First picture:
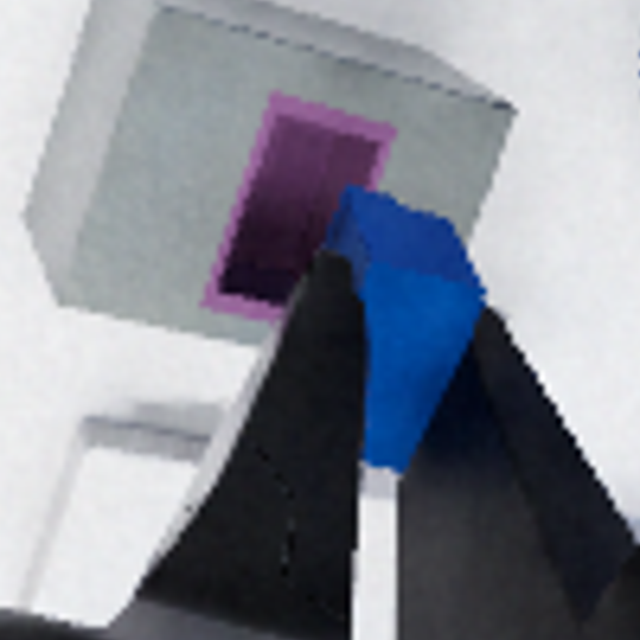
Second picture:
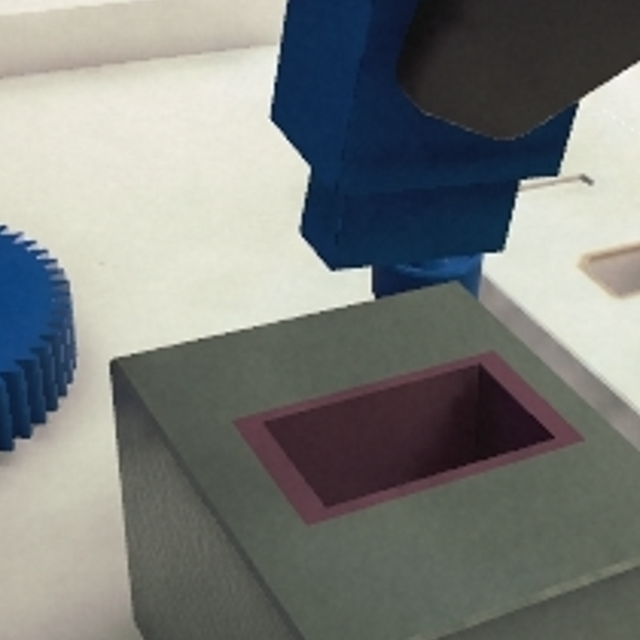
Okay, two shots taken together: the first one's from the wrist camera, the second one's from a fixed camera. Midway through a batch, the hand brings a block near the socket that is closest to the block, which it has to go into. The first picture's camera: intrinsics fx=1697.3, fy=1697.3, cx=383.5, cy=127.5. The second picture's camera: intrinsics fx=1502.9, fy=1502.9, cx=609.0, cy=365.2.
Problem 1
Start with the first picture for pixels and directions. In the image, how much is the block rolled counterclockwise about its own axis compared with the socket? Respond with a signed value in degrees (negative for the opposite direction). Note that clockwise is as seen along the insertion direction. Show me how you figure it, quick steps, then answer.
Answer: Across its leading end, its midline runs from x=320, y=251 to x=387, y=267
Matched to the socket, that would run from x=320, y=249 to x=387, y=268
So it's rolled about 2° counterclockwise
Answer: 2

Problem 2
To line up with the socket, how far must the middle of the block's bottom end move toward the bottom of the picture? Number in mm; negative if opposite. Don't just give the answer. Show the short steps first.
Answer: Leading end at x=354, y=259, socket at x=300, y=216
Gap along the axis ≈ 20.6 mm
Pushed straight in, it lands at x=302, y=201
Its miss has a component of 14.5 px toward the top of the picture
Scale that way ≈ 7.83 px/mm
Offset = 14.5 / 7.83 = 1.9 mm
Answer: 1.9

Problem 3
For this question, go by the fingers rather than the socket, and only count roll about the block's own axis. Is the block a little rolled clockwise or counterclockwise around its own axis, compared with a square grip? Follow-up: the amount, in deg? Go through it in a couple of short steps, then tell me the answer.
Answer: Across its leading end, its midline runs from x=320, y=251 to x=387, y=267
Square in the fingers, that would run from x=321, y=248 to x=386, y=270
So it's rolled about 5° counterclockwise
Answer: 5° counterclockwise

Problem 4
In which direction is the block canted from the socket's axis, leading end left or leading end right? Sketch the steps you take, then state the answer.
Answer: Leading end at x=354, y=259
20 mm back along its center line: x=383, y=344
If it were straight, that would be at x=415, y=327
The difference has a component of 30.5 px left
At about 9.64 px/mm, that's 30.5 / 9.64 = 3.2 mm
Its rear end leans asin(3.2 / 20) = 9° that way, so its leading end points right
Answer: Right
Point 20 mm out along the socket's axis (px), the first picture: x=349, y=273
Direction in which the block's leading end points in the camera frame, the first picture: [-0.16, -0.35, 0.92]
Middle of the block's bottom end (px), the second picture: x=398, y=236
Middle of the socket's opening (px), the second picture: x=409, y=430
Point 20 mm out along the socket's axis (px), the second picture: x=415, y=236
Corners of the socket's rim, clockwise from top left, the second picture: x=259, y=420, x=480, y=363, x=557, y=439, x=326, y=508
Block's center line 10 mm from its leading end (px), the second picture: x=421, y=130
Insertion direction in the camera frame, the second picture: [-0.10, 0.84, 0.53]
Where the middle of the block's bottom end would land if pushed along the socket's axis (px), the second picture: x=392, y=437
